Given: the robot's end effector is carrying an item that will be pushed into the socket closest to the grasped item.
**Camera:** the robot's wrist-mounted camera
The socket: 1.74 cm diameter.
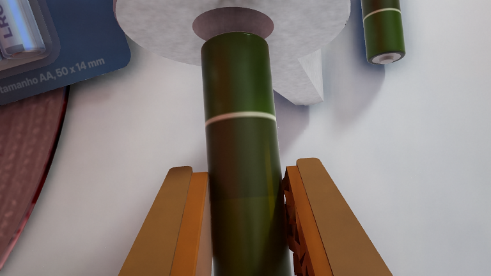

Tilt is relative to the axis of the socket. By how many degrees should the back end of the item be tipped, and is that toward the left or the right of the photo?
4°, toward the left.

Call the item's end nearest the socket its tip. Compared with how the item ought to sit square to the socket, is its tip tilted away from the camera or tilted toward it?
Away from the camera

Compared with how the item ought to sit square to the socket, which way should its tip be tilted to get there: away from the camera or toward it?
Toward it
